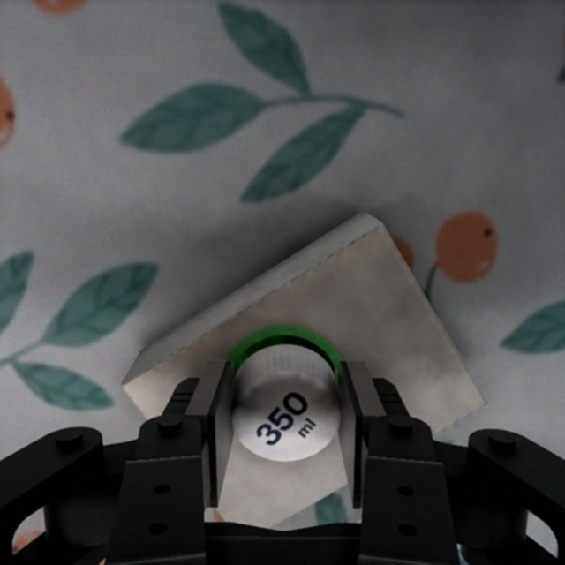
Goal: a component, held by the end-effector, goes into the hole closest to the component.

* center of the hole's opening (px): [283, 387]
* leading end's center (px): [284, 388]
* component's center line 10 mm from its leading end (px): [286, 409]
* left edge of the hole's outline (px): [229, 392]
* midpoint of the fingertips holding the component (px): [286, 403]
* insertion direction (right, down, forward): [-0.04, -0.24, 0.97]
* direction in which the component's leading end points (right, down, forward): [-0.04, -0.41, 0.91]
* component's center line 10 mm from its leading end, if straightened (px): [286, 403]
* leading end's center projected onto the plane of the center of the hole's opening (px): [283, 381]
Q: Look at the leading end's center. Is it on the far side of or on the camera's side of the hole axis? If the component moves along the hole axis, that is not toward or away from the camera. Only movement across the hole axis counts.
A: camera's side
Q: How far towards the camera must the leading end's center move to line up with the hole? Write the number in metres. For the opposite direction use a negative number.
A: -0.002
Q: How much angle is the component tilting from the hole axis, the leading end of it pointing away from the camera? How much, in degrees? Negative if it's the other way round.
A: -11
